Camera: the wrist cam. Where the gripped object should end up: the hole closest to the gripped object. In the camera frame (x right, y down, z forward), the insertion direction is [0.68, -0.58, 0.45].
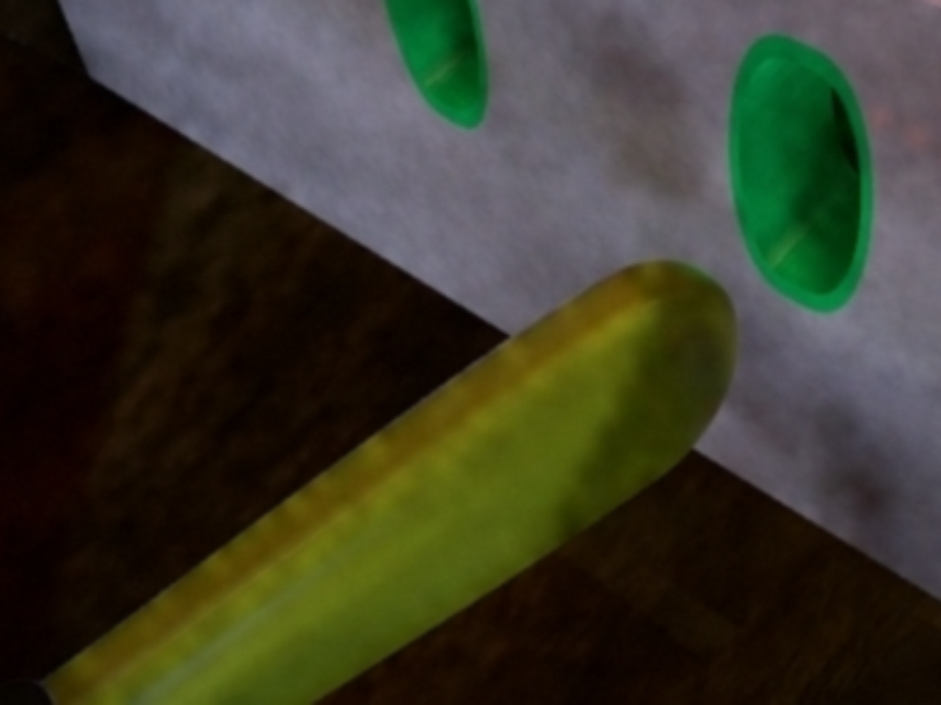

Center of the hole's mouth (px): [798, 183]
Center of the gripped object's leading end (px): [730, 315]
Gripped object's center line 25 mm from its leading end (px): [473, 487]
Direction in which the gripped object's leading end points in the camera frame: [0.83, -0.48, 0.27]
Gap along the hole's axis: 9.1 mm
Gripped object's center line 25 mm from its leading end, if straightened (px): [527, 534]
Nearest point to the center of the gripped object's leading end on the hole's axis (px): [730, 254]
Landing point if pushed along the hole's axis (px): [794, 244]
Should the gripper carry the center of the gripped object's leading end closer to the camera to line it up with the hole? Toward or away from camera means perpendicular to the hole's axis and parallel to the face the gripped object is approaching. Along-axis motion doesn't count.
Yes
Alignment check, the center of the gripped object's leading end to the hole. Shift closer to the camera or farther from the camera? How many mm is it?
6.8 mm closer
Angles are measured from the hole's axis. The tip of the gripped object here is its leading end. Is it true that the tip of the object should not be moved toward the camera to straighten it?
Yes
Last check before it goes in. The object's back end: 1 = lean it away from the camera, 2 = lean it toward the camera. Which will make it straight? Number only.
2
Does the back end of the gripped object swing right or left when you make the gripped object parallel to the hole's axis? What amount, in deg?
12° right
